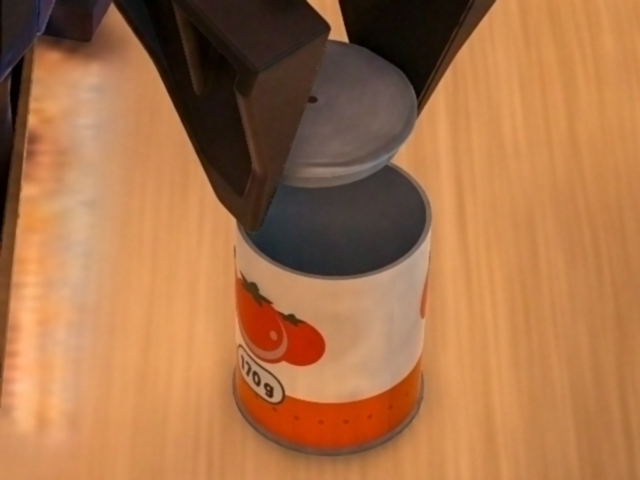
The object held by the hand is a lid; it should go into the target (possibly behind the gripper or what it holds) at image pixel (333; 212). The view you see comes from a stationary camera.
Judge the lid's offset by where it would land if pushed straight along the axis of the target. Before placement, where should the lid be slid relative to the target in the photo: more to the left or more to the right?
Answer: It should be slid more to the right.

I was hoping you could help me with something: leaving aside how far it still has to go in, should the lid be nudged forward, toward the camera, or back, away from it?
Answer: forward

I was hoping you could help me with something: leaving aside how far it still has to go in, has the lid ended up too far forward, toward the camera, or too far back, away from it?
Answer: back

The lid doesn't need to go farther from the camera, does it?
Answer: No, it doesn't.
